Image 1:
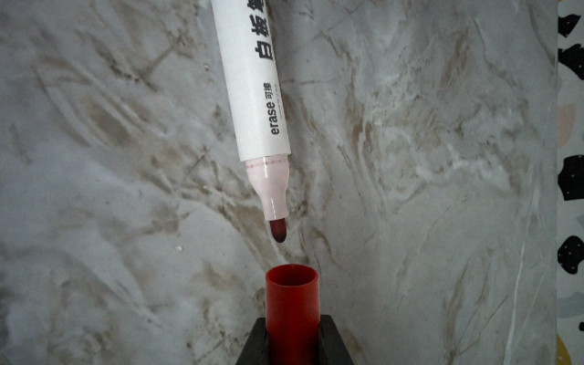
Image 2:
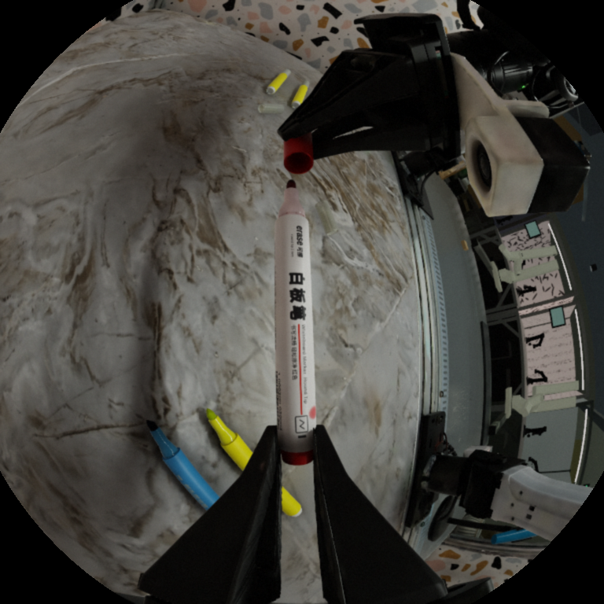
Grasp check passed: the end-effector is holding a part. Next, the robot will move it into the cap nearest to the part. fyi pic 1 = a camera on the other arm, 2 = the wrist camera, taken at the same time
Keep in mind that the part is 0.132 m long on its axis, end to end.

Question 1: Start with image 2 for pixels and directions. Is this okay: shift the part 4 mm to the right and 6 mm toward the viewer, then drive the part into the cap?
No. Tilt the part's tail end 10 degrees toward the viewer, pivoting on its leading end. Then make that move, and guide it straight in.
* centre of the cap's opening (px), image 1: (291, 274)
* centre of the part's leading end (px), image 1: (281, 242)
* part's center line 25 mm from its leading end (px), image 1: (267, 162)
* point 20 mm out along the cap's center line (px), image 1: (290, 207)
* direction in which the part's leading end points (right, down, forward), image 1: [0.17, 0.98, 0.05]
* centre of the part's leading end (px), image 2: (291, 180)
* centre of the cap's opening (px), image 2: (298, 163)
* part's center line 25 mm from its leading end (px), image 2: (291, 220)
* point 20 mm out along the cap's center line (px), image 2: (299, 187)
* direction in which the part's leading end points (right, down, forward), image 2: [-0.03, -0.98, 0.20]
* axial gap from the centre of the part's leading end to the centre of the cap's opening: 7 mm
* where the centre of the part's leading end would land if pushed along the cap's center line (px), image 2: (291, 171)
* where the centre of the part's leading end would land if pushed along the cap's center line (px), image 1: (281, 265)
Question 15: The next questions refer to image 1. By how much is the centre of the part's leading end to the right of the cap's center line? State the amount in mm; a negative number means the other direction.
-3
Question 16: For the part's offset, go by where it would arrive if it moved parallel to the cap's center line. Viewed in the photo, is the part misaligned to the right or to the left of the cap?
Left
